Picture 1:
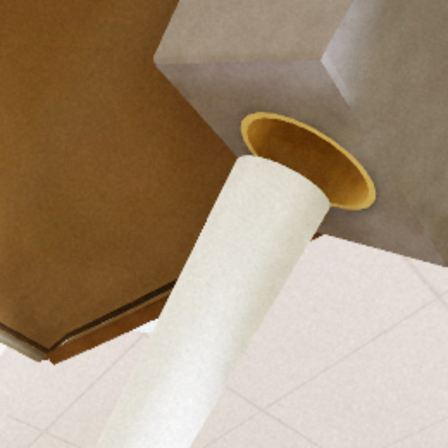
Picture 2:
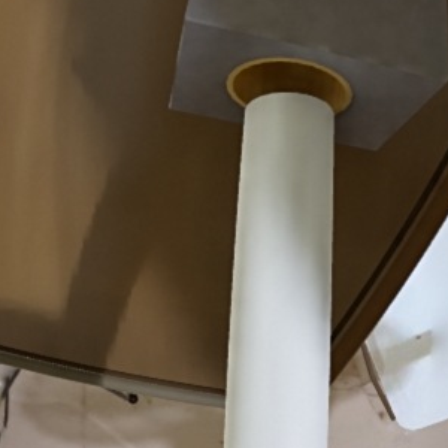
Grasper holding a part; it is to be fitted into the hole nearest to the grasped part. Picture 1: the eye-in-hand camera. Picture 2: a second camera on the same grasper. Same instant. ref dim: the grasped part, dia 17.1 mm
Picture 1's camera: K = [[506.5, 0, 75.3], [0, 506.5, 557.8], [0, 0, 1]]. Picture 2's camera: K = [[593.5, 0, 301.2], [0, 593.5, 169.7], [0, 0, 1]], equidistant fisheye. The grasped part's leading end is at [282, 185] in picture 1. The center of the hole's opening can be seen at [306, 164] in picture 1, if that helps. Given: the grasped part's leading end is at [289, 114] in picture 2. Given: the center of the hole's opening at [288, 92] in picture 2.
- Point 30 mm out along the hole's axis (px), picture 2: [271, 245]
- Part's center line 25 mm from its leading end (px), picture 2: [283, 239]
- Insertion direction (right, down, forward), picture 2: [0.09, -0.92, 0.37]
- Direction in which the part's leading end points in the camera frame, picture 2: [0.03, -0.93, 0.38]
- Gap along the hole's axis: 2.7 mm
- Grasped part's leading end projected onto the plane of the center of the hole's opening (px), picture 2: [290, 102]
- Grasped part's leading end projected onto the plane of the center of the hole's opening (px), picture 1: [293, 167]

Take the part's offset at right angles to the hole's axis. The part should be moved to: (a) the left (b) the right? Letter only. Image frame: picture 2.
a

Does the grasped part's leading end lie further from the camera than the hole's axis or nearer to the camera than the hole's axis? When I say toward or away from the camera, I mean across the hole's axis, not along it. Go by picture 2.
Further

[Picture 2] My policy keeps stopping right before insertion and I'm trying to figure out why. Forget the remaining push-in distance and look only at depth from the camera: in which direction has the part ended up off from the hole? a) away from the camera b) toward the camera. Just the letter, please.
a

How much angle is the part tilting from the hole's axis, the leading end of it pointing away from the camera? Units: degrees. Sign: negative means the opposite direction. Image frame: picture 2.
+1

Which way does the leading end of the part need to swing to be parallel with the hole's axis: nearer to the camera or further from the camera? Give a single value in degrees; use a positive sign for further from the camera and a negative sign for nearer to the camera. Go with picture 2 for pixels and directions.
-1

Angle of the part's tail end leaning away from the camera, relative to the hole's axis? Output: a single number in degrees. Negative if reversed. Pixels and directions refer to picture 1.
+1

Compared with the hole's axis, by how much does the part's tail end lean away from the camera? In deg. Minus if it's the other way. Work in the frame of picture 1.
+1
